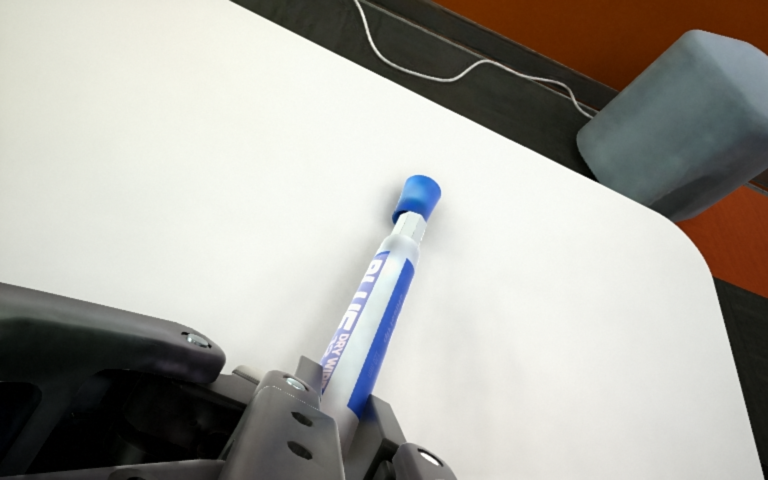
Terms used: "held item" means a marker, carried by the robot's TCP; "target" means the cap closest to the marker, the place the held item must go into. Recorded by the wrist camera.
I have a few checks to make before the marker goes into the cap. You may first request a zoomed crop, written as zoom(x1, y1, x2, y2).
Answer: zoom(310, 150, 500, 340)
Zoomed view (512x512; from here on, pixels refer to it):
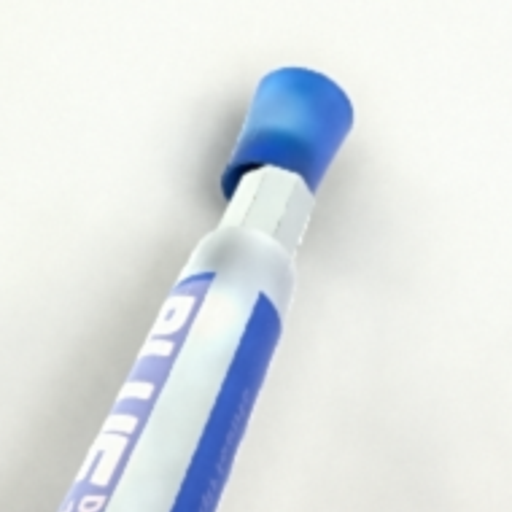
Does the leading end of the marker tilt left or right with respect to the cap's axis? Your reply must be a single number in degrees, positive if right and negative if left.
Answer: 0
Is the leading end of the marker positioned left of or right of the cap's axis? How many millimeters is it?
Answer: 2.1 mm right
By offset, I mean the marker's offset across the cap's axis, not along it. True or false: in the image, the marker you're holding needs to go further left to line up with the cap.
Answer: True
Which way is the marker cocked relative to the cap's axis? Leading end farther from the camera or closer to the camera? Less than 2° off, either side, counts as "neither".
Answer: Farther
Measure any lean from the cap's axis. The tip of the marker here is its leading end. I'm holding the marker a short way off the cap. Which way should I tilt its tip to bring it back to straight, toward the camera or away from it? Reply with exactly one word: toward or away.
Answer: toward
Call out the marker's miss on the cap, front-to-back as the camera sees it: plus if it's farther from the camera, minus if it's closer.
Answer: -10.2 mm
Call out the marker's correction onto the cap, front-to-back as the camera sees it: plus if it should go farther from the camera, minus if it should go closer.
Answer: +10.2 mm
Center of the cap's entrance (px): [264, 193]
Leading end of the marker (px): [275, 199]
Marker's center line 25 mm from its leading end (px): [234, 295]
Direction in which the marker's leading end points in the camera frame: [0.29, -0.58, 0.76]
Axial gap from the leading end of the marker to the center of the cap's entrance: 9.2 mm
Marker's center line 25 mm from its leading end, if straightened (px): [224, 314]
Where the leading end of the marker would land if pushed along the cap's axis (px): [293, 161]
